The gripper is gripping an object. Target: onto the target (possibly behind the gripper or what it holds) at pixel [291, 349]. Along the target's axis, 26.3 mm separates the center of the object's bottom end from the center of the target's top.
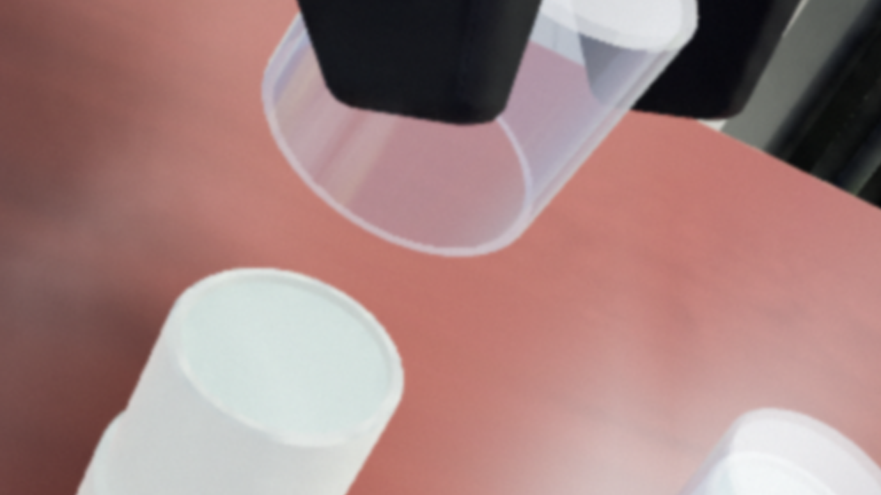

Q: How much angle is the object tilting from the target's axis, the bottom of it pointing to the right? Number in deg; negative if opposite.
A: -7

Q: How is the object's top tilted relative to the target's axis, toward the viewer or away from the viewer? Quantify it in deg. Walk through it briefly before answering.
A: Bottom at (407, 138)
10 mm back along its center line: (466, 57)
If it were straight, that would be at (456, 43)
The difference has a component of 6.2 px toward the viewer
At about 5.44 px/mm, that's 6.2 / 5.44 = 1.1 mm
Its top leans asin(1.1 / 10) = 6° that way, so its bottom points away from the viewer
Final answer: 6° toward

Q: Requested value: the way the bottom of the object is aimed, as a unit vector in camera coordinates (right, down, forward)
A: [-0.59, 0.63, 0.50]

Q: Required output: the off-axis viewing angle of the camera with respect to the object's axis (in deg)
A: 53

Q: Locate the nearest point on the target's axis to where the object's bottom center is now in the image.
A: (402, 135)

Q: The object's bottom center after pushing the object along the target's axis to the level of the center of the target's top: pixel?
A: (295, 351)
